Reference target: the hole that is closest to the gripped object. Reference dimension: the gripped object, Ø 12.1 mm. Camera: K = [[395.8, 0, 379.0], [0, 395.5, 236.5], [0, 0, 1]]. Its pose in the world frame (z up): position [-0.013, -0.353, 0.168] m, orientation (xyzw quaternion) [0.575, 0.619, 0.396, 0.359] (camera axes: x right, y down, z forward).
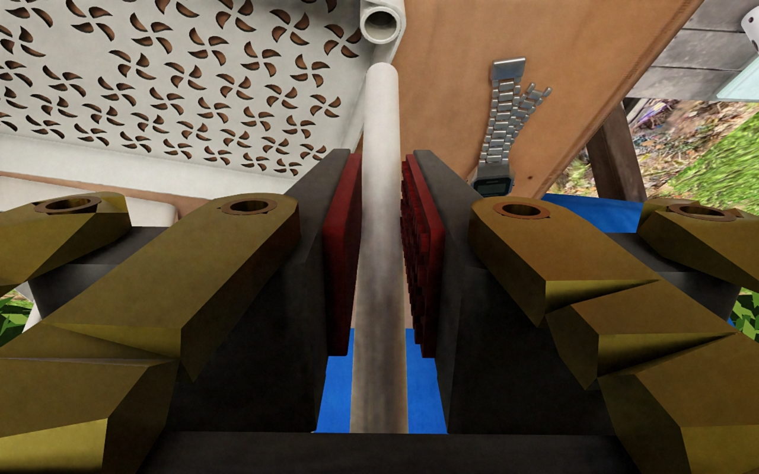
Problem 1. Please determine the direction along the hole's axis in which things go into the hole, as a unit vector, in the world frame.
[0.00, 0.00, -1.00]
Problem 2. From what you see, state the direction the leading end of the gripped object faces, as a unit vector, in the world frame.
[0.15, 0.03, -0.99]
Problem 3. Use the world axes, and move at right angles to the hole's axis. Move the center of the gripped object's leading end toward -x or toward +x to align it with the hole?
-x
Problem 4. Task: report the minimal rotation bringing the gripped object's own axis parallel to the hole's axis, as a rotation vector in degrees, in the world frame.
[-2, 9, 0]
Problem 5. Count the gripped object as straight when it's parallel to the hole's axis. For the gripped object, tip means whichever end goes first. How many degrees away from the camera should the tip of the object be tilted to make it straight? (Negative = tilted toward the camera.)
-8.7°
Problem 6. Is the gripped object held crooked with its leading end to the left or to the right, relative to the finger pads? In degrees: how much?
right, 0.1 degrees
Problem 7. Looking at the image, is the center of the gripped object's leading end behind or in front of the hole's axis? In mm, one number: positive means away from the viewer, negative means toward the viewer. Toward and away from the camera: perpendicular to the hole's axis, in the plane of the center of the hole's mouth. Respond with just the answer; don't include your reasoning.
5.8
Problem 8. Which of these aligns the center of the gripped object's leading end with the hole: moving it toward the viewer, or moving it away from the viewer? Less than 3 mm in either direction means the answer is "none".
toward
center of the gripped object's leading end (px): (382, 76)
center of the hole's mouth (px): (380, 26)
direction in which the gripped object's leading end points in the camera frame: [0.01, -0.83, 0.56]
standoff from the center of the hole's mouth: 20.4 mm
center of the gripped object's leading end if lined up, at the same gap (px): (381, 64)
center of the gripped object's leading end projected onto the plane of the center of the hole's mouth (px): (381, 39)
